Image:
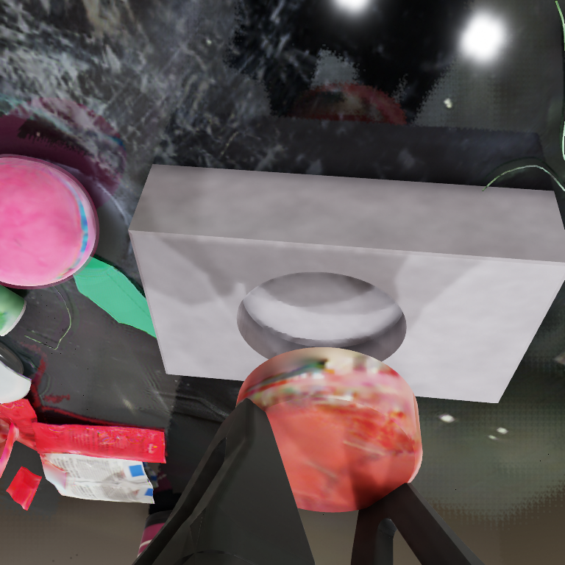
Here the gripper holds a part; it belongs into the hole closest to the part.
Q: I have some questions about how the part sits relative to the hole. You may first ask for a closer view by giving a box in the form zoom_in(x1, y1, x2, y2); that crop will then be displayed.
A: zoom_in(140, 190, 440, 490)
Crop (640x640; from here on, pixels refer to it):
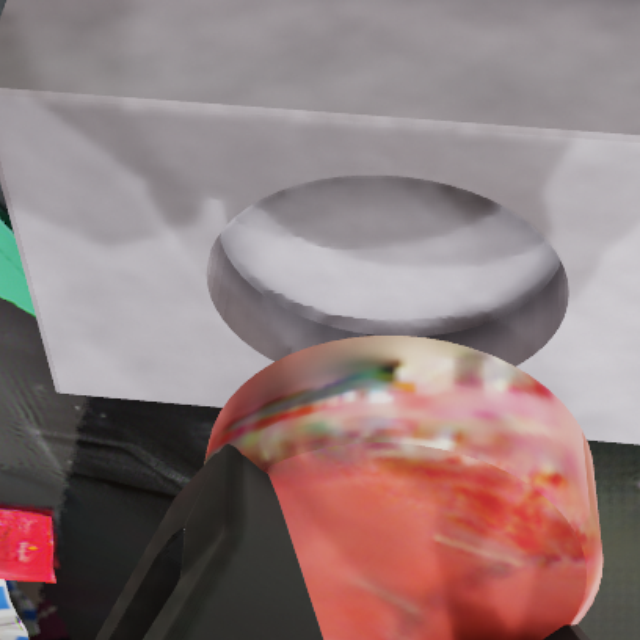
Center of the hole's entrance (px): [385, 294]
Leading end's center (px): [398, 467]
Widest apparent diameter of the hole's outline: 362 px
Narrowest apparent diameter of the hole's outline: 214 px
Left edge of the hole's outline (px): [206, 281]
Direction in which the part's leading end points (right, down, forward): [0.10, -0.59, 0.80]
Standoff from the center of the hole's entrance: 29 mm
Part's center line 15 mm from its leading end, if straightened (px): [392, 570]
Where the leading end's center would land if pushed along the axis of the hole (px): [408, 299]
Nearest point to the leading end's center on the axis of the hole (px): [372, 463]
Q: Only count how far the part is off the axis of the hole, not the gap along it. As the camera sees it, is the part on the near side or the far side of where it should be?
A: the far side
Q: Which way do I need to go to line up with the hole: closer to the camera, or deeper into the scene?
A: Closer to the camera.
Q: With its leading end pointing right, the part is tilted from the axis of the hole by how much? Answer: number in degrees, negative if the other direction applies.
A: 0
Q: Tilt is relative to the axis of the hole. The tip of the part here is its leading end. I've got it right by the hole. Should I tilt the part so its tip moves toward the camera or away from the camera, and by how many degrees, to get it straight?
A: Tip toward the camera, 13°
